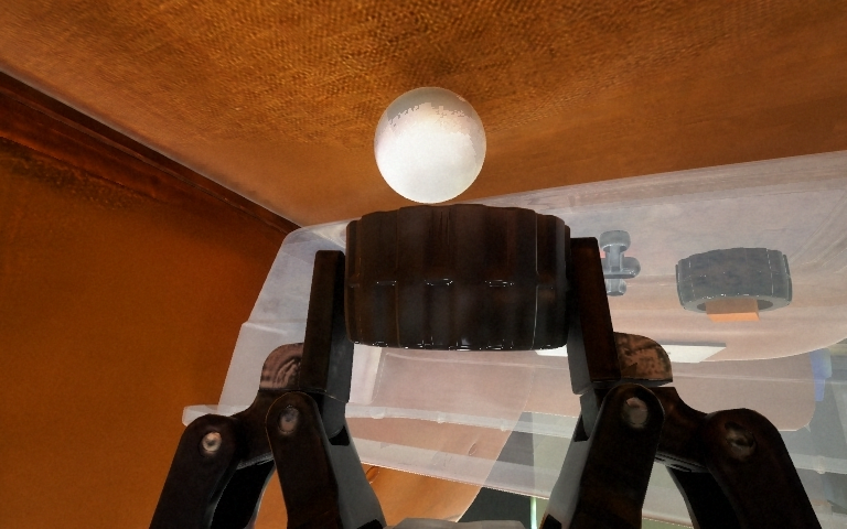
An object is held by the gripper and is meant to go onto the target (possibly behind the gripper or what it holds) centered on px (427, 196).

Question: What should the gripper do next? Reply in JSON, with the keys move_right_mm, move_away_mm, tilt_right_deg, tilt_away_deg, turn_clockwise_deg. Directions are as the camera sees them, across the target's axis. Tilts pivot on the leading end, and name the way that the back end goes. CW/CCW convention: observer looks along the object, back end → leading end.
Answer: {"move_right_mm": -8.6, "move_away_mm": 9.1, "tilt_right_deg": -1, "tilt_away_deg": -10, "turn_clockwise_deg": 0}
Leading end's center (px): (455, 230)
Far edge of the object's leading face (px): (451, 248)
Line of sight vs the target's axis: 63 degrees
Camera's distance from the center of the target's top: 13.3 cm
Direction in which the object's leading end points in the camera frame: [0.02, -0.99, 0.13]
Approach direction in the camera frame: [0.04, -0.95, 0.30]
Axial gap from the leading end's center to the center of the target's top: 15.3 mm
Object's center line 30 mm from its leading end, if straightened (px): (454, 337)
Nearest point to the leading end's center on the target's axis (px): (426, 241)
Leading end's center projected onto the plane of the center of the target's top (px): (456, 182)
